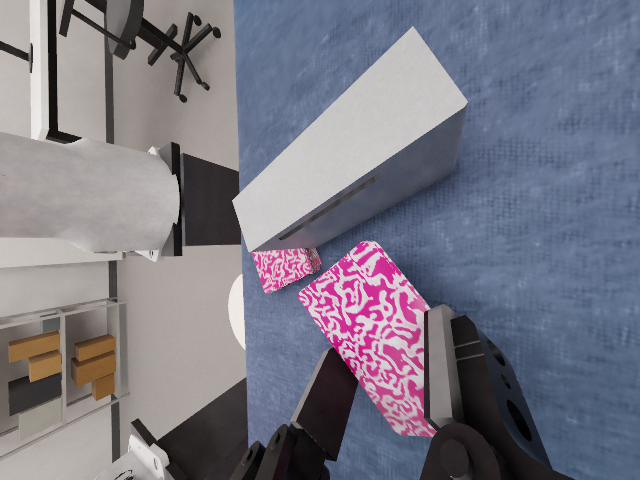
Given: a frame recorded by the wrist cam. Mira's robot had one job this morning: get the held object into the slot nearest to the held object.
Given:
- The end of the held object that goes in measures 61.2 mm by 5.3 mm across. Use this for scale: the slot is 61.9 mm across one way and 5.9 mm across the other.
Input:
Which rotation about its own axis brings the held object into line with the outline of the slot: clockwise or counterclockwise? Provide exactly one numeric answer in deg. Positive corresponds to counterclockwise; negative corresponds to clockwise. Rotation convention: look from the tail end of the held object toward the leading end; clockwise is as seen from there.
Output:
-11
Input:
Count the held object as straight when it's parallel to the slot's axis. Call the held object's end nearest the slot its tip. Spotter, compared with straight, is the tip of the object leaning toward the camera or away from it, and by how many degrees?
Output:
Toward the camera, 5°
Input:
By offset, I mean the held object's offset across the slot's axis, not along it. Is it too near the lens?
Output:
No
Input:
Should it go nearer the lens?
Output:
Yes
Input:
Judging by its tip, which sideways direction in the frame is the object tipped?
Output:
Left
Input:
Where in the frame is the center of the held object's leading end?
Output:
(326, 269)
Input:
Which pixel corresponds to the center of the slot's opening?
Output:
(322, 212)
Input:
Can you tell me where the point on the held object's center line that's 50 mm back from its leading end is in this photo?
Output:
(395, 356)
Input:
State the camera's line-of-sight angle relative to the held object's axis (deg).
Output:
90 deg
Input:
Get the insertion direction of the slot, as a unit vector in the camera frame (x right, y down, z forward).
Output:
[-0.37, -0.90, 0.22]
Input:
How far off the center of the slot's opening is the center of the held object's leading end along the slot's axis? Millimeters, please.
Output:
26 mm
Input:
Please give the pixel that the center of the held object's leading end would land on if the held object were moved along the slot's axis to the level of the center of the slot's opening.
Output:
(308, 224)
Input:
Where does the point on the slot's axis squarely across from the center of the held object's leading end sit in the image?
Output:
(343, 261)
